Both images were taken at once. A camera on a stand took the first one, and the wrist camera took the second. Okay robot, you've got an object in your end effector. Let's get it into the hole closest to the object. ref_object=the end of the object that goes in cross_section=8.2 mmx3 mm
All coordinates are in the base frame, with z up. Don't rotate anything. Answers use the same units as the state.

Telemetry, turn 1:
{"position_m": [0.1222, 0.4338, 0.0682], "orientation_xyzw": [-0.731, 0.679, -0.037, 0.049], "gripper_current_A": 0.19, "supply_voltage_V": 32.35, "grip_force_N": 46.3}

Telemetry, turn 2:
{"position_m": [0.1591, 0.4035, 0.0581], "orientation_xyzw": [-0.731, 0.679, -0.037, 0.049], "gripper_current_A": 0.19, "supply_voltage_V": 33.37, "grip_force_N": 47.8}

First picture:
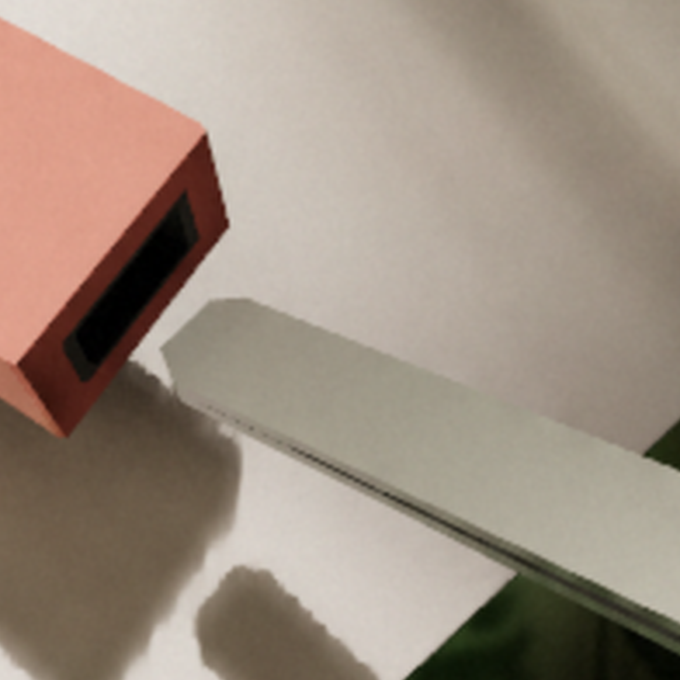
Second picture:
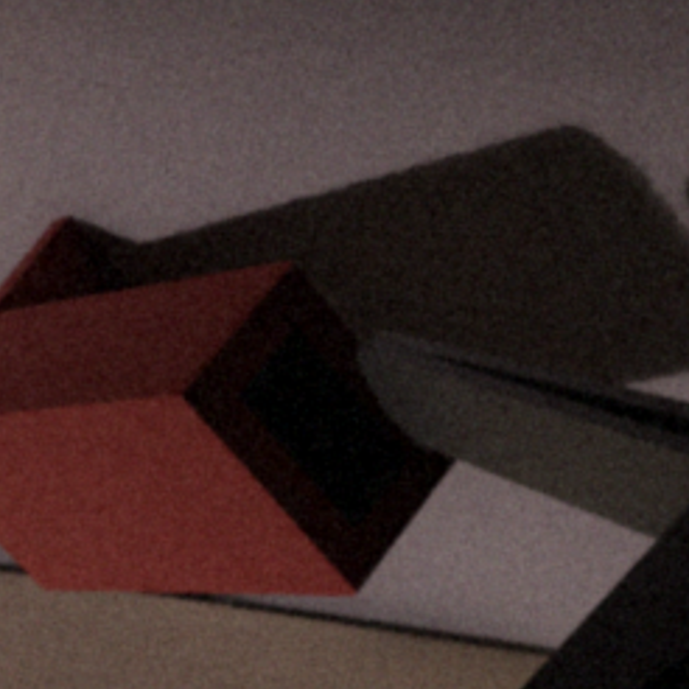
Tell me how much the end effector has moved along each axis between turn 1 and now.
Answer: [0.0369, -0.0303, -0.0101]
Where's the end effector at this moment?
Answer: [0.1591, 0.4035, 0.0581]
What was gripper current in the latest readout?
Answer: 0.19 A
